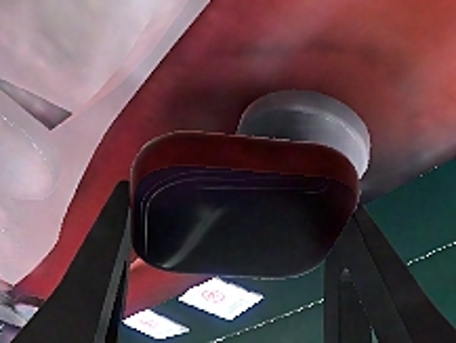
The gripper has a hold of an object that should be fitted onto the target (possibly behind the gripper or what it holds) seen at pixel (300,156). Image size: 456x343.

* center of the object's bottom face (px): (238, 189)
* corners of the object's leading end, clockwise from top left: (144, 120), (356, 141), (306, 240), (141, 228)
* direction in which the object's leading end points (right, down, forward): [-0.04, -0.77, 0.64]
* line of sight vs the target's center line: 50.2°
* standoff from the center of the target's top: 12 mm
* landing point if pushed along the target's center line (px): (250, 148)
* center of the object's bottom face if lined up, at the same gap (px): (291, 198)
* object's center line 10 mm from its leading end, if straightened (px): (226, 229)
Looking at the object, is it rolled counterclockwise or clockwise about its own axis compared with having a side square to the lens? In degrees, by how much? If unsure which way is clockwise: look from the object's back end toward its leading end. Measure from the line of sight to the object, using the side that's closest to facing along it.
clockwise, 10.4°
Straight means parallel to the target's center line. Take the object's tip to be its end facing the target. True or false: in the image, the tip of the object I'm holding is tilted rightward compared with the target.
False
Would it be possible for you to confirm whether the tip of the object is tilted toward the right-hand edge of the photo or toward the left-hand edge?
It is tilted toward the left-hand edge.
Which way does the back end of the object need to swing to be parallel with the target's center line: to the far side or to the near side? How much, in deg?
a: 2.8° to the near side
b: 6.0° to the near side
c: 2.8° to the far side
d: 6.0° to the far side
c
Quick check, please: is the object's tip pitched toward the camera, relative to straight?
No
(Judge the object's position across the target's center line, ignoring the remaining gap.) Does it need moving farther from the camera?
No.
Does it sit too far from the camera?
Yes.
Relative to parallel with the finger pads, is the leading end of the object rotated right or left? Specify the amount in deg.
left, 1.4°
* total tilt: 15.1°
